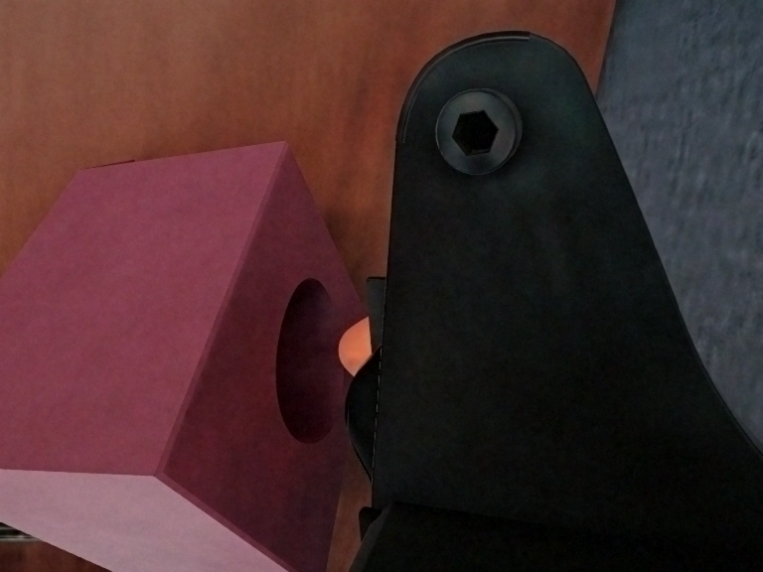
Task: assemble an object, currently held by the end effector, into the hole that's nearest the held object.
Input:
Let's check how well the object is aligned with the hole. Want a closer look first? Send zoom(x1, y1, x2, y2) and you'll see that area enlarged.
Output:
zoom(70, 192, 450, 572)
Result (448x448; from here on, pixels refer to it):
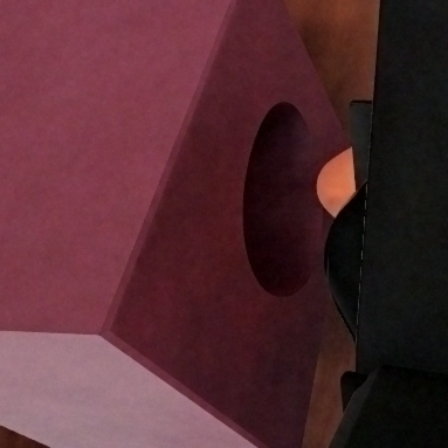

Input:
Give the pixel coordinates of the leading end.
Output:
(319, 184)

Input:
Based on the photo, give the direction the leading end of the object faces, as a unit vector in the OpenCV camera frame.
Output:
[-0.93, -0.03, 0.38]

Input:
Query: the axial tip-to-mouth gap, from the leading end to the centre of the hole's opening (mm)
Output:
6.8 mm

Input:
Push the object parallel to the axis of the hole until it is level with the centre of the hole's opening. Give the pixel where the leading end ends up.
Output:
(284, 185)

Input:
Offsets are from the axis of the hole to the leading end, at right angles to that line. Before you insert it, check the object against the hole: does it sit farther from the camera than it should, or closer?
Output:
Closer

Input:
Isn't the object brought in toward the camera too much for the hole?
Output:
Yes

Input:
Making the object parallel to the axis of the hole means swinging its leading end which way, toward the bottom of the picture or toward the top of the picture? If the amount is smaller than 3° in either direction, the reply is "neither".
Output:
down

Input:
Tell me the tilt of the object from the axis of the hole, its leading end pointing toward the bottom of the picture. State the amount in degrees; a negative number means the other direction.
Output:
-5

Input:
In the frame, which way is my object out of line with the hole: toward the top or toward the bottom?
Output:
top

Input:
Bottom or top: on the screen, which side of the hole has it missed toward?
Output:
top

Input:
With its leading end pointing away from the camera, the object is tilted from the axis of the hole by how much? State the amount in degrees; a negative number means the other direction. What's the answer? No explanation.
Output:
5
